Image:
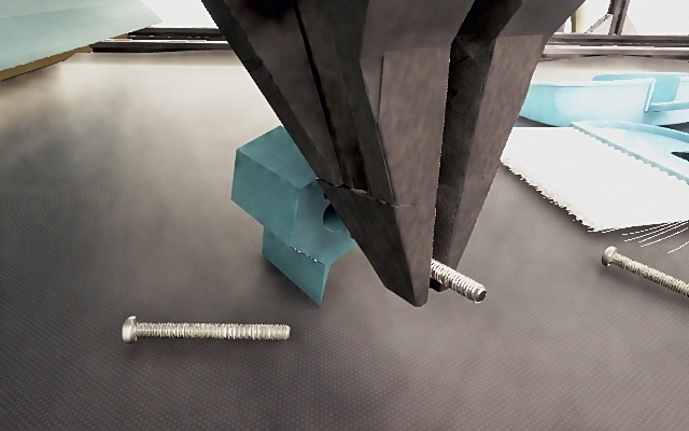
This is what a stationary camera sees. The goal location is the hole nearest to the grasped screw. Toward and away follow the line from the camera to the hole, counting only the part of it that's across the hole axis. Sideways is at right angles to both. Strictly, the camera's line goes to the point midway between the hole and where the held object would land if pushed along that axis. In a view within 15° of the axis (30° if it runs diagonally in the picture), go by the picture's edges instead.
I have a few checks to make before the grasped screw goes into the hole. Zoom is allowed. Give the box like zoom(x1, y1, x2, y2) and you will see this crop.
zoom(270, 160, 380, 270)
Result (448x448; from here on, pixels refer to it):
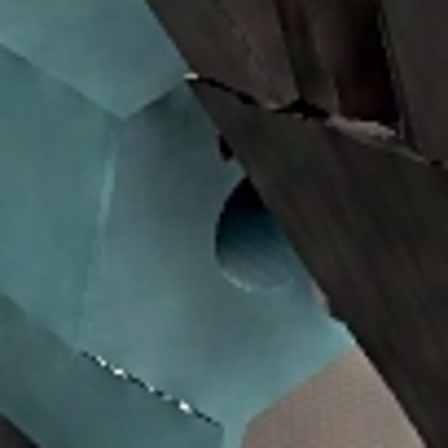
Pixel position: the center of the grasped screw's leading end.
(340, 262)
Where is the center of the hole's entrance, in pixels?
(276, 223)
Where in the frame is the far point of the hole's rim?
(319, 250)
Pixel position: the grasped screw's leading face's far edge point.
(371, 281)
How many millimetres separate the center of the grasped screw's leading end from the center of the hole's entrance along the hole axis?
5.0 mm
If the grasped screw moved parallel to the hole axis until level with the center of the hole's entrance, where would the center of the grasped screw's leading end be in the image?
(295, 234)
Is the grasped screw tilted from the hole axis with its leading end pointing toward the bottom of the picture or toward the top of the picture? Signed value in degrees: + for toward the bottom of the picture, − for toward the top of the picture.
2
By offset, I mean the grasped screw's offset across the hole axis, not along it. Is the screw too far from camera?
Yes
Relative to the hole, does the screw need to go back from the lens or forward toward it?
Forward toward the lens, 2.1 mm.
